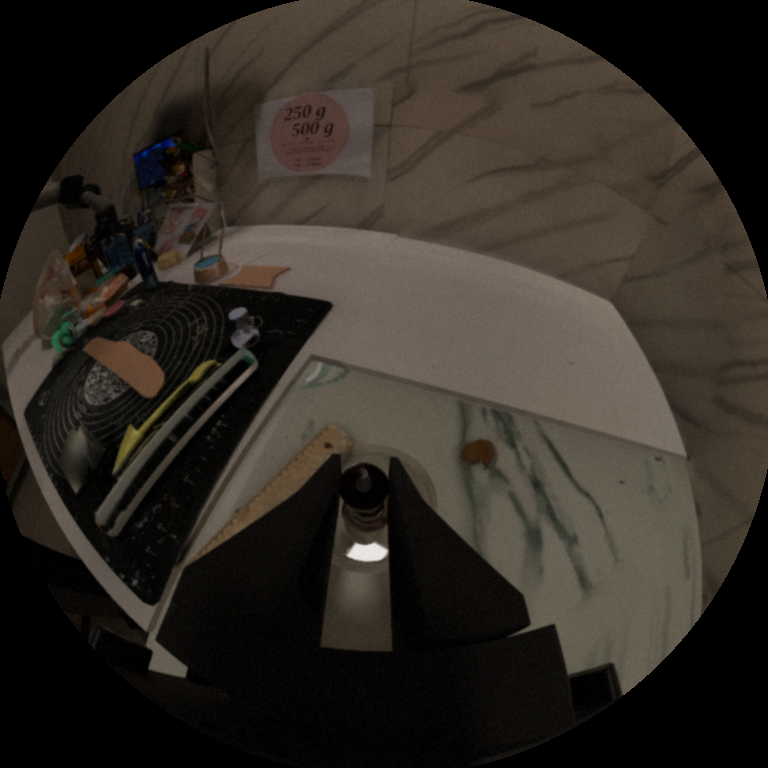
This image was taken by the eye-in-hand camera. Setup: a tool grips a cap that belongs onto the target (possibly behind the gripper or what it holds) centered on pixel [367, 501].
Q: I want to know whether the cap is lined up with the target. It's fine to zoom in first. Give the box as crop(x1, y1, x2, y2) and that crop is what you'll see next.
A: crop(310, 380, 460, 530)
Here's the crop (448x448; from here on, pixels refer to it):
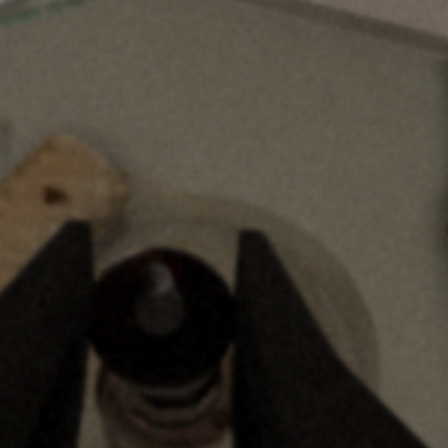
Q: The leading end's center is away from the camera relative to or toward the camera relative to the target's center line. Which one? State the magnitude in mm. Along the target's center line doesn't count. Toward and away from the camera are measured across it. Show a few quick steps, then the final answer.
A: Leading end at (162, 329), target at (172, 362)
Gap along the axis ≈ 4.1 mm
Pushed straight on, it lands at (162, 337)
Its miss has a component of 24.1 px away from the camera
Scale that way ≈ 6.01 px/mm
Offset = 24.1 / 6.01 = 4.0 mm
=> away, 4.0 mm
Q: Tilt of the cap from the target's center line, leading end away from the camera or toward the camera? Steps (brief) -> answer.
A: If it were straight, the cap would be seen about 18° from end-on
It's seen about 7° from end-on
Its rear end leans 18 - 7 = 11° toward the camera, so its leading end points away from the camera
=> away
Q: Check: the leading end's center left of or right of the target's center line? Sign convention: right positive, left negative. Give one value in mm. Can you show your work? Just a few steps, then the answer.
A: Leading end at (162, 329), target at (172, 362)
Gap along the axis ≈ 4.1 mm
Pushed straight on, it lands at (162, 337)
Its miss has a component of 12.0 px left
Scale that way ≈ 6.47 px/mm
Offset = 12.0 / 6.47 = 1.9 mm
=> -1.9
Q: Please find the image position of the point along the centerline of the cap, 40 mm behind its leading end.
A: (155, 282)
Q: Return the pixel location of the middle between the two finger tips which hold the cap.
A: (164, 256)
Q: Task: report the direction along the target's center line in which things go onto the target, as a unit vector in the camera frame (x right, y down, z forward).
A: [-0.07, 0.65, 0.75]
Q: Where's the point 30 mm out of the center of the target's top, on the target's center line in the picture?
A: (178, 295)
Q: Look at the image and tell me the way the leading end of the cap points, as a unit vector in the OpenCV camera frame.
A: [-0.05, 0.50, 0.87]
